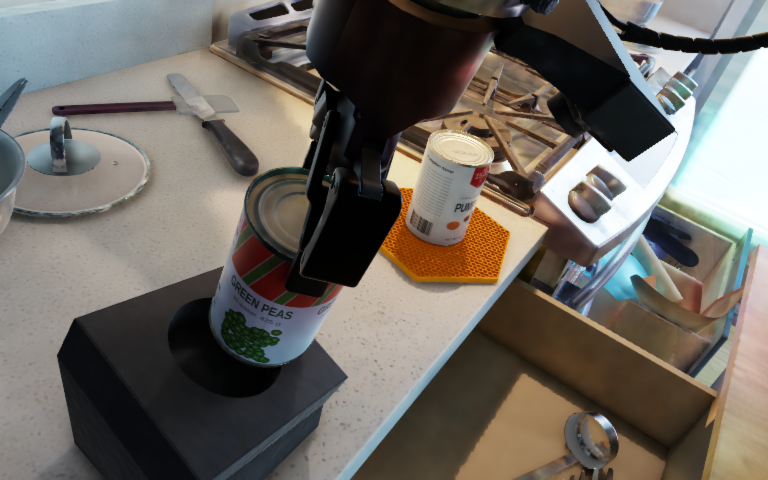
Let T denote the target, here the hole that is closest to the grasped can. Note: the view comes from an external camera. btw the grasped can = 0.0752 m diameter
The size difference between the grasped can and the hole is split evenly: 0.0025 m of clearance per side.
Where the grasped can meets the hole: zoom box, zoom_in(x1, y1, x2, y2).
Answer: zoom_in(150, 170, 430, 450)
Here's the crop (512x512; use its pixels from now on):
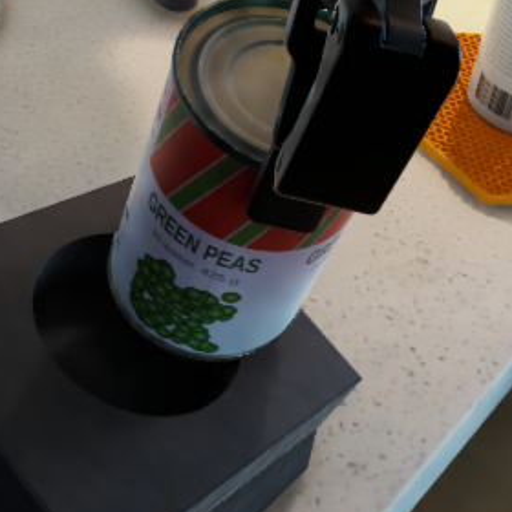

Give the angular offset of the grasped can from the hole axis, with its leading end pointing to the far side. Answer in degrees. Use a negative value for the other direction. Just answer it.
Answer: +12.6

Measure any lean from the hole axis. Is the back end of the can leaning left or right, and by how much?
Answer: Left, 7.3°

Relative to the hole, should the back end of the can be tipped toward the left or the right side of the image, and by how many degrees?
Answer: Toward the right side, 7.3 degrees

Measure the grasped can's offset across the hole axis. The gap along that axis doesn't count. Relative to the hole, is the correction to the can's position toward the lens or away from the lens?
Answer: Toward the lens

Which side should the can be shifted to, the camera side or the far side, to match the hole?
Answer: The camera side, 25.9 mm.
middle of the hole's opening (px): (142, 319)
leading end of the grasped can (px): (208, 272)
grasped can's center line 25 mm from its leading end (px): (224, 236)
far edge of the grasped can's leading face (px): (250, 207)
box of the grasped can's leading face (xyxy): [107, 192, 302, 361]
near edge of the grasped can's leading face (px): (159, 347)
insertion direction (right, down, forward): [-0.54, 0.67, 0.50]
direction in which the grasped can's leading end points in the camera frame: [-0.38, 0.63, 0.68]
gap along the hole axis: 12.9 mm
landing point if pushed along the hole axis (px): (193, 292)
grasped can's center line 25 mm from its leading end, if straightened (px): (238, 231)
